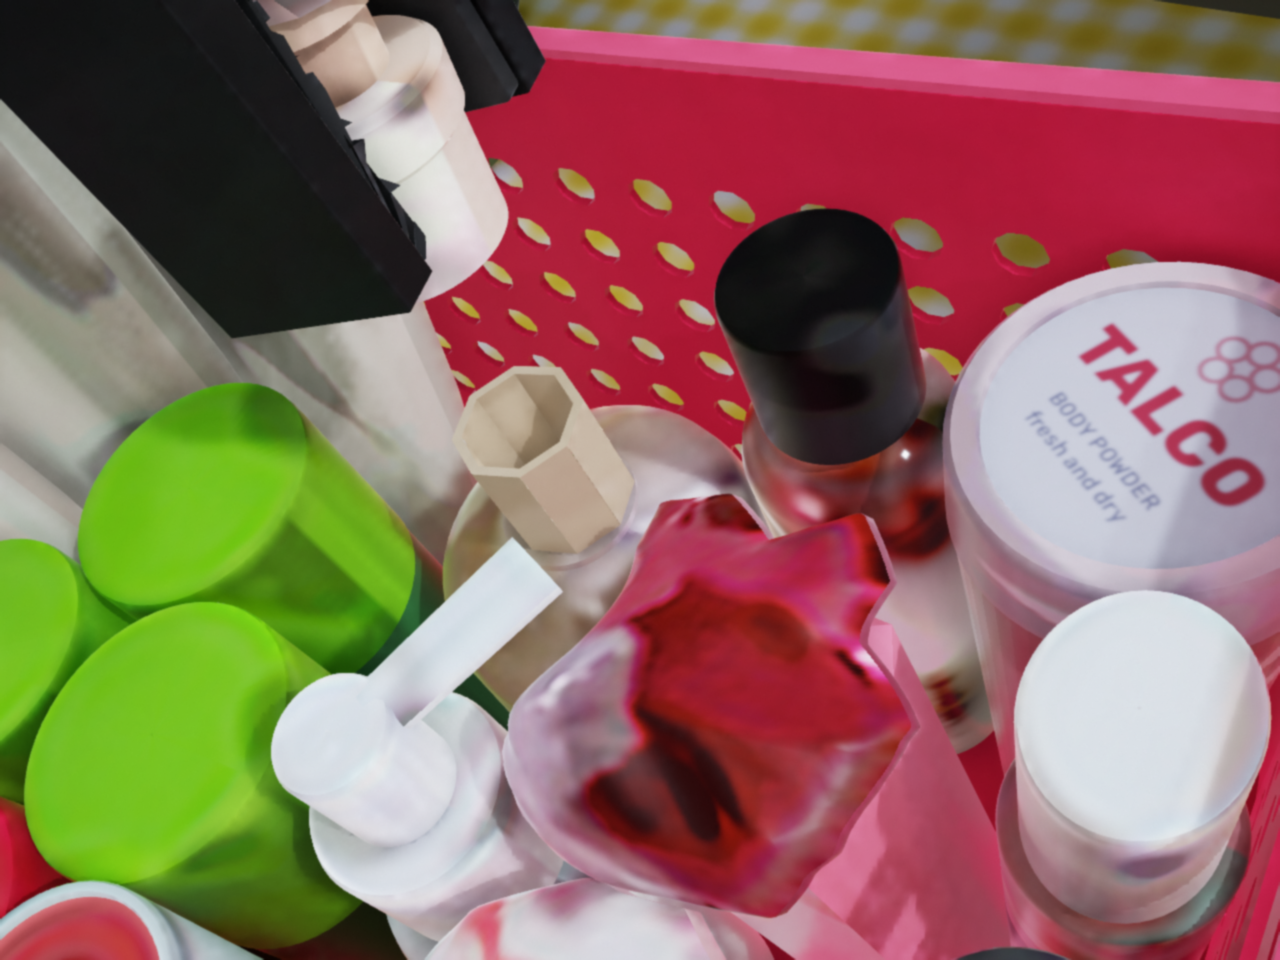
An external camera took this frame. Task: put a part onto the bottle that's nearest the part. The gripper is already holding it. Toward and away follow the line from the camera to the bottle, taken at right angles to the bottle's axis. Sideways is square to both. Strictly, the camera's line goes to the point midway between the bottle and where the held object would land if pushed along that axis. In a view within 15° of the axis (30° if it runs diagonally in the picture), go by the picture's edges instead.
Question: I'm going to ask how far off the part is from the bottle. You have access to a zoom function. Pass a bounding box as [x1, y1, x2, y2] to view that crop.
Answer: [60, 0, 720, 660]
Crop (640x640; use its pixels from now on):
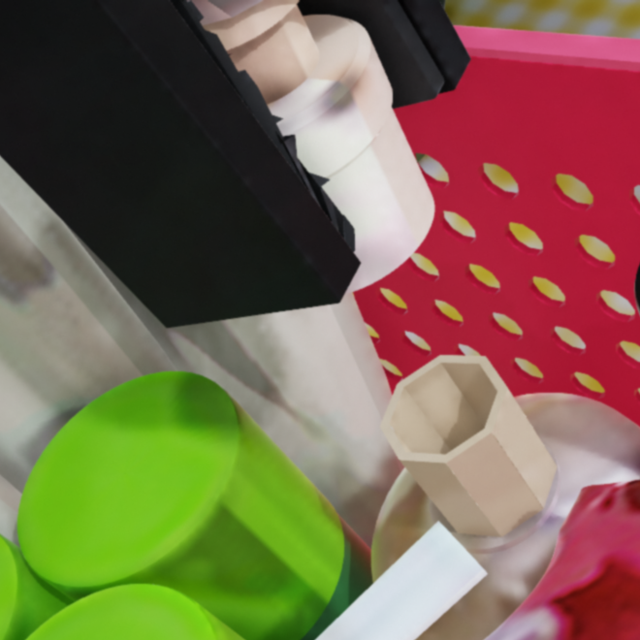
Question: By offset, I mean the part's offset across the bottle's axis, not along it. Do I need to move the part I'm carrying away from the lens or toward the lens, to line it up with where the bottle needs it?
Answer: I need to move it toward the lens.
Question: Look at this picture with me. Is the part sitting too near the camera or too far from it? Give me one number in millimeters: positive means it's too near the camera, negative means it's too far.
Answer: -9.6 mm
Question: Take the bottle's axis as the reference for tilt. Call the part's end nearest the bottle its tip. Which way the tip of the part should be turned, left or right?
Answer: It should be turned to the right.
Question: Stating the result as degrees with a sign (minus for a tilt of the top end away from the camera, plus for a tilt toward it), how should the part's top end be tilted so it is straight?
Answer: +4°
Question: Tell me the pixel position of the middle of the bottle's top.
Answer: x=443, y=407
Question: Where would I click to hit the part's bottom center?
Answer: x=352, y=233
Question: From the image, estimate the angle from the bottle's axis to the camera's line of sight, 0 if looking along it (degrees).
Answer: 44°
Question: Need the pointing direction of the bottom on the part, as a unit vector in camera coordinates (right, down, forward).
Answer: [0.31, 0.60, 0.73]
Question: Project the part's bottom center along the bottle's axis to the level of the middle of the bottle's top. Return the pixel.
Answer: x=435, y=356
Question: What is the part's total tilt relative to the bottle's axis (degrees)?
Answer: 5°
